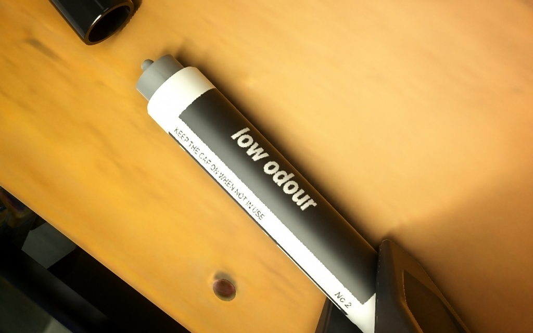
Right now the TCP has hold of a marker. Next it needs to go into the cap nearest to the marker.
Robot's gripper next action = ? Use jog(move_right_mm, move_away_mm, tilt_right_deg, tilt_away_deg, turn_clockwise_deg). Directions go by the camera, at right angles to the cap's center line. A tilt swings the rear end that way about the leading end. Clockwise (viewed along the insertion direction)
jog(-0.3, -1.7, -3, 5, 0)
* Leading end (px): (144, 61)
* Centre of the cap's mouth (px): (109, 23)
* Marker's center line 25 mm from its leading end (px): (206, 125)
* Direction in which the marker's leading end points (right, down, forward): [-0.70, -0.71, 0.08]
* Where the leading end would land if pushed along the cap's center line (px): (111, 24)
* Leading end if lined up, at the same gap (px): (142, 60)
